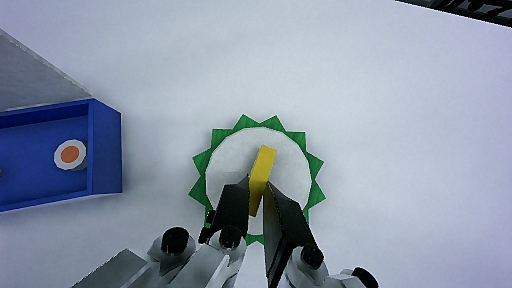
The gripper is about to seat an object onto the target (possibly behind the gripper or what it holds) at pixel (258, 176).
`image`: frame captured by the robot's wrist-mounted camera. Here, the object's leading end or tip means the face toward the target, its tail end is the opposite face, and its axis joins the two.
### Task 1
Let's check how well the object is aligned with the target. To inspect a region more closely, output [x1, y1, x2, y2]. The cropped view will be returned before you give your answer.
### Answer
[150, 48, 390, 288]
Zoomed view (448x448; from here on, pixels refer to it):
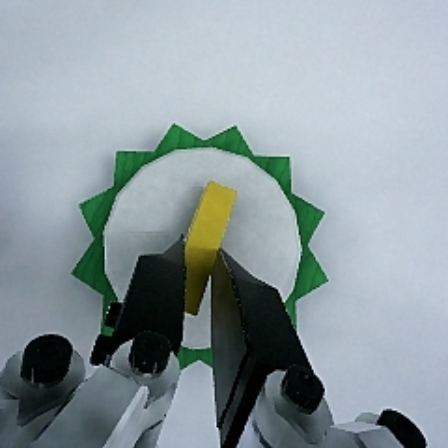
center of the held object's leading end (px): (198, 248)
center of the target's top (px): (203, 240)
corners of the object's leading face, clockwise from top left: (204, 189), (230, 200), (191, 317), (159, 305)
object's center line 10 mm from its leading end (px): (203, 242)
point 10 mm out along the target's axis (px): (204, 239)
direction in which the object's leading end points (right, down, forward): [-0.18, 0.40, 0.90]
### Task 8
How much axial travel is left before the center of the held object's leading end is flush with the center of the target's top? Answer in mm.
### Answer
Can't tell exactly from nearly end-on: about 4 to 17 mm. A look from the side would help.
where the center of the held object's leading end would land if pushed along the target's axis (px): (197, 248)
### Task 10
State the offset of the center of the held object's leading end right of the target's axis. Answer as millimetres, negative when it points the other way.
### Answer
-2.2
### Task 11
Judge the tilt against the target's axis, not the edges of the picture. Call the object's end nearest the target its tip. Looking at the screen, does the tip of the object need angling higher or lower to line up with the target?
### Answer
Higher
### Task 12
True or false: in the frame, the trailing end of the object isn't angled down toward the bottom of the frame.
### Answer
True
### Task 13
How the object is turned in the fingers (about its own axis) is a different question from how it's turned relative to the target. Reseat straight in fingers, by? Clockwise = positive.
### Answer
-8°
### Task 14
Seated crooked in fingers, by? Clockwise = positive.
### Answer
+8°
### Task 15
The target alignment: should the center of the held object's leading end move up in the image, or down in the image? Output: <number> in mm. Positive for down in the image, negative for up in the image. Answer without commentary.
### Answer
-3.0
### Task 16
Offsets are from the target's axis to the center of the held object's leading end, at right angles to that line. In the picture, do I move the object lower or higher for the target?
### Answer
Move it higher in the picture.
